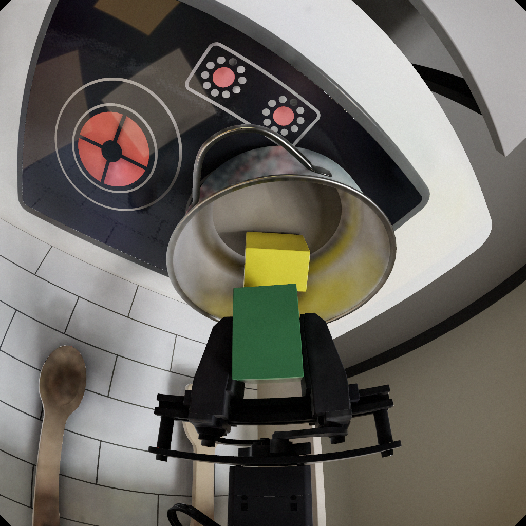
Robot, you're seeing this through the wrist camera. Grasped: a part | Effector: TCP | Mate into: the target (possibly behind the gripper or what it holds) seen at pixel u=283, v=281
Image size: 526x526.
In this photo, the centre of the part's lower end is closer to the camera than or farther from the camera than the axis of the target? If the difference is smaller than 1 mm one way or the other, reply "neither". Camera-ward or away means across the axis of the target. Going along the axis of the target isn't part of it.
closer
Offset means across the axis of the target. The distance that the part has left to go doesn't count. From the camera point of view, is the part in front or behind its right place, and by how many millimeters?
In front, 2.2 mm
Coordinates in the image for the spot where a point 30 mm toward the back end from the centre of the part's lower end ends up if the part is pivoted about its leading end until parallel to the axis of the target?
(270, 361)
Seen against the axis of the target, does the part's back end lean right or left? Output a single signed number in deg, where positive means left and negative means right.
0.5
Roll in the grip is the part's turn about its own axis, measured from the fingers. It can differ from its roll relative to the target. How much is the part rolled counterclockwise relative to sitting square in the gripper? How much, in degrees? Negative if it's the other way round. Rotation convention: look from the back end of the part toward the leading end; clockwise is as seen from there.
0.5
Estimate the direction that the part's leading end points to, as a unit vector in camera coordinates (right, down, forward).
[-0.03, -0.86, 0.50]
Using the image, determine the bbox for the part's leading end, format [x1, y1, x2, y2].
[233, 283, 296, 315]
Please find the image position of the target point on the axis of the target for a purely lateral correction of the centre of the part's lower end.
(285, 303)
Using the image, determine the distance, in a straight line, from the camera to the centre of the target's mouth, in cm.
13.0 cm
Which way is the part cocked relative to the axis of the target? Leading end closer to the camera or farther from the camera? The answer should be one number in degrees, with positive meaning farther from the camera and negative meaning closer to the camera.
-11.9
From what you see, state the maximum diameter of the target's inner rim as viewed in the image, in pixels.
221 px
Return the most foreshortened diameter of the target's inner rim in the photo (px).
149 px
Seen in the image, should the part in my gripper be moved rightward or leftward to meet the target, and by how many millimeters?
Rightward, 8.2 mm
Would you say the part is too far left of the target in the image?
Yes
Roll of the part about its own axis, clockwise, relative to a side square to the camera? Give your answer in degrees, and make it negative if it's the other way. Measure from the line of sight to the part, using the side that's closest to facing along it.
-4.3
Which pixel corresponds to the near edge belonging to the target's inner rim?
(280, 181)
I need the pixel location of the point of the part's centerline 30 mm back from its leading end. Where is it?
(270, 364)
